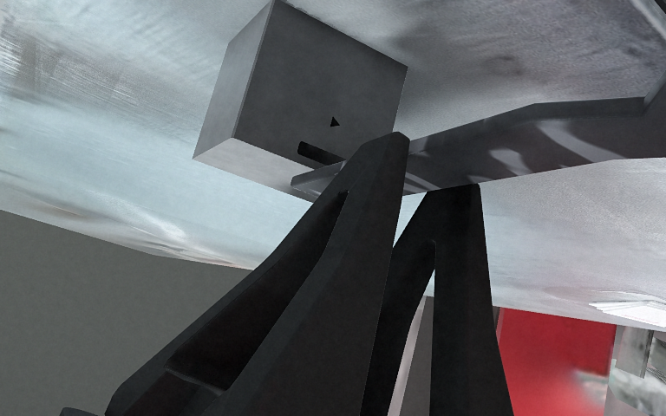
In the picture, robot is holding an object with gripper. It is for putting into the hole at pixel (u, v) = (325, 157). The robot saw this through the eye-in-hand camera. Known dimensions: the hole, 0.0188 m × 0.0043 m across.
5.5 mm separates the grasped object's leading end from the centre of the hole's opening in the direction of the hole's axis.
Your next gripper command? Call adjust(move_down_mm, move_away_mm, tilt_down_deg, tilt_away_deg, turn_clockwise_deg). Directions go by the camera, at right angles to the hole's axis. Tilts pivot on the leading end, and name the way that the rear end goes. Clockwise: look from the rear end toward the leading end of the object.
adjust(-9.4, 8.1, 1, 0, -2)
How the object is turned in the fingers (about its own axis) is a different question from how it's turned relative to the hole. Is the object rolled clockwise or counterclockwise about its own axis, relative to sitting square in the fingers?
counterclockwise
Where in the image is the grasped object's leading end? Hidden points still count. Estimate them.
(318, 191)
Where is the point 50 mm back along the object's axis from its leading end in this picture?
(419, 168)
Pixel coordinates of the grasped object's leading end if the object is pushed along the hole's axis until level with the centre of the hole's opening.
(310, 193)
